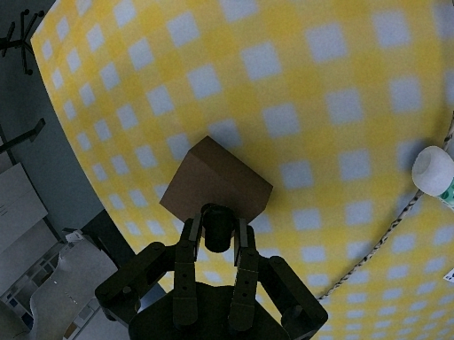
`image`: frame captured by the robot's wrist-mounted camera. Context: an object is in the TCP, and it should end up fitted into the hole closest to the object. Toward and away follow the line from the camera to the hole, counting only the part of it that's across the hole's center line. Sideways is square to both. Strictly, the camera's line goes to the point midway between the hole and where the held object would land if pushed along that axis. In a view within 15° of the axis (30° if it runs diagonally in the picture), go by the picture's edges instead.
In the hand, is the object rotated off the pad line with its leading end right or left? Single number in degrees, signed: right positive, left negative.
0

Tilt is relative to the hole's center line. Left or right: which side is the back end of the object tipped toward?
Right

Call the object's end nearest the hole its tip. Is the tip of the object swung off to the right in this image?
No.

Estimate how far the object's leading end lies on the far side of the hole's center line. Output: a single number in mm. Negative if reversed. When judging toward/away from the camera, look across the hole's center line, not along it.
-11.3

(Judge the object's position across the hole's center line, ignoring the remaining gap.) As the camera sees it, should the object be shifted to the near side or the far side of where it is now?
the far side
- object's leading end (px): (219, 218)
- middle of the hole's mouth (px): (215, 216)
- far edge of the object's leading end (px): (213, 228)
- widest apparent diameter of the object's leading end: 35 px
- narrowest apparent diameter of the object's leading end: 25 px
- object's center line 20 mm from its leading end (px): (218, 234)
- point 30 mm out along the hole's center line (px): (202, 237)
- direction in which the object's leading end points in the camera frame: [0.04, -0.51, 0.86]
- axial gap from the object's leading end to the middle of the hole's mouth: 9.5 mm
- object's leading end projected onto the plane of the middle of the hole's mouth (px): (223, 211)
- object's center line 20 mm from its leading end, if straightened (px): (210, 232)
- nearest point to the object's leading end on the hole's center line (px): (211, 222)
